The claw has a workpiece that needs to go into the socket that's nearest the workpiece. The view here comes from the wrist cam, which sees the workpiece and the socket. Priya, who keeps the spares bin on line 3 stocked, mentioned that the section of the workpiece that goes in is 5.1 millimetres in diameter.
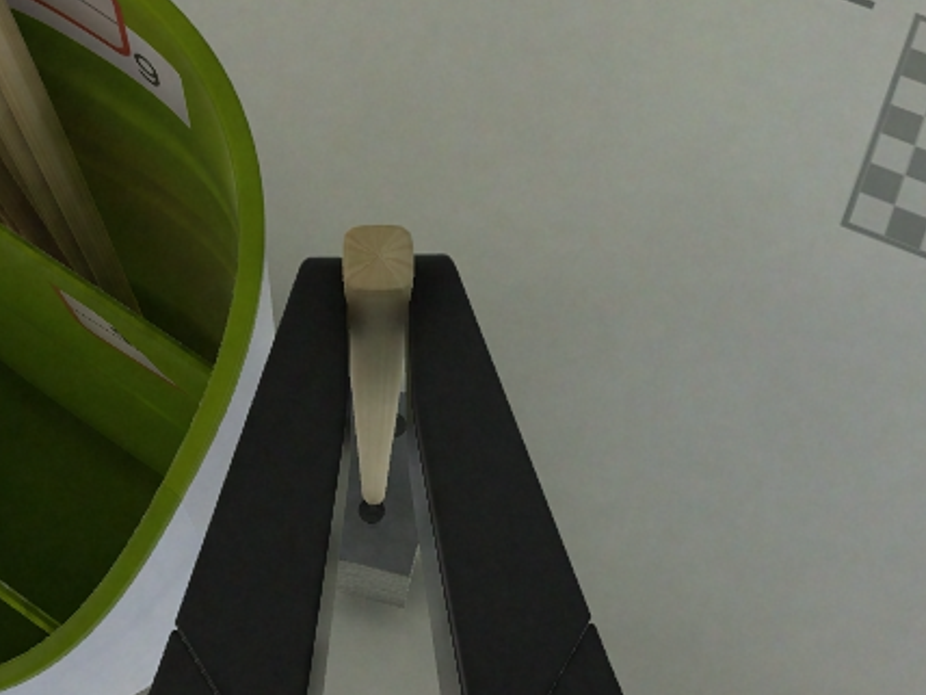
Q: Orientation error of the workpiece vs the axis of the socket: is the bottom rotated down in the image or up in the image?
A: up

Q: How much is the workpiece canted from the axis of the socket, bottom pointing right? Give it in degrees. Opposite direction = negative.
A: 1

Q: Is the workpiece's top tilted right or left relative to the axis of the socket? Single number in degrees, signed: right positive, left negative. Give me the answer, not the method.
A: -1

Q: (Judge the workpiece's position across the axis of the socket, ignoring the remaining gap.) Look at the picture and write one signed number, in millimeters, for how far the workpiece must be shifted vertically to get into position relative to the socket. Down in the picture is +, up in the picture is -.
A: +2.8 mm

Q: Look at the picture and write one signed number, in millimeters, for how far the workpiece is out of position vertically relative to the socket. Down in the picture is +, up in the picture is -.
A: -2.8 mm

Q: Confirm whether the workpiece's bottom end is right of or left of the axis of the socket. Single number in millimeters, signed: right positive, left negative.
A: 0.4

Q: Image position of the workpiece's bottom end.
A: x=373, y=493

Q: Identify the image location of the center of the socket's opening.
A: x=371, y=510

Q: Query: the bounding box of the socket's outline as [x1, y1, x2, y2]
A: [358, 497, 384, 523]

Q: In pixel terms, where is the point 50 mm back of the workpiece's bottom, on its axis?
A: x=374, y=467

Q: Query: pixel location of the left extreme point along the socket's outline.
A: x=358, y=510

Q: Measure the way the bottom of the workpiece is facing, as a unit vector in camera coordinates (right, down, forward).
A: [0.01, 0.24, 0.97]

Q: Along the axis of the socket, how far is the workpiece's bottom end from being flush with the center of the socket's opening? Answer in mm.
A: Hard to tell from nearly end-on: about 0 to 23 mm. A side view would help.

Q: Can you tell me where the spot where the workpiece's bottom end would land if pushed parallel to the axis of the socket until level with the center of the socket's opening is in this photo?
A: x=373, y=497

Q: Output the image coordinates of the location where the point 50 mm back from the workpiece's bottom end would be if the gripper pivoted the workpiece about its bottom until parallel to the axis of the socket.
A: x=377, y=433
